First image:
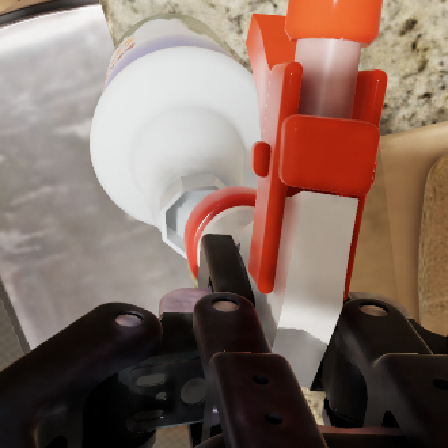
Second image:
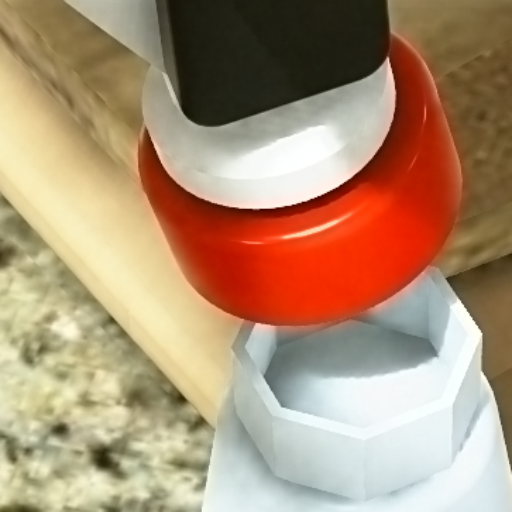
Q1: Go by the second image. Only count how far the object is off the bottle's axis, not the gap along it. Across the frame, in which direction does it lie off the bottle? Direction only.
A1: left

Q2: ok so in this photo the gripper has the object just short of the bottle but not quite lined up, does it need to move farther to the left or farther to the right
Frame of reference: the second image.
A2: farther to the right

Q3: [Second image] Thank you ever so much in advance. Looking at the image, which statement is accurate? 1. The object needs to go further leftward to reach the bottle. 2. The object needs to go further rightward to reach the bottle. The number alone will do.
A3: 2

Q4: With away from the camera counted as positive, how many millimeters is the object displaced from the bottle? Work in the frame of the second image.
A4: 9 mm

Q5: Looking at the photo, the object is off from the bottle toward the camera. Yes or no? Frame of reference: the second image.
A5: No

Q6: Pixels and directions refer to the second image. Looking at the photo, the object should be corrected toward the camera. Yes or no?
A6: Yes

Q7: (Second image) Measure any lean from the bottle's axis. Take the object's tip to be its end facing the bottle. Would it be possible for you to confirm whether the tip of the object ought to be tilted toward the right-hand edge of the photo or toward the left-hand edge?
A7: It ought to be tilted toward the left-hand edge.

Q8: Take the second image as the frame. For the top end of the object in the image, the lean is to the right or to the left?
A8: left

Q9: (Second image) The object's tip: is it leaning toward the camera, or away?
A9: away

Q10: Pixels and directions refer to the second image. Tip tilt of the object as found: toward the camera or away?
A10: As found, the tip is tilted 4° away from the camera.

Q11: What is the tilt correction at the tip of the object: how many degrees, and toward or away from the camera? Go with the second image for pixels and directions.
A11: 4° toward the camera
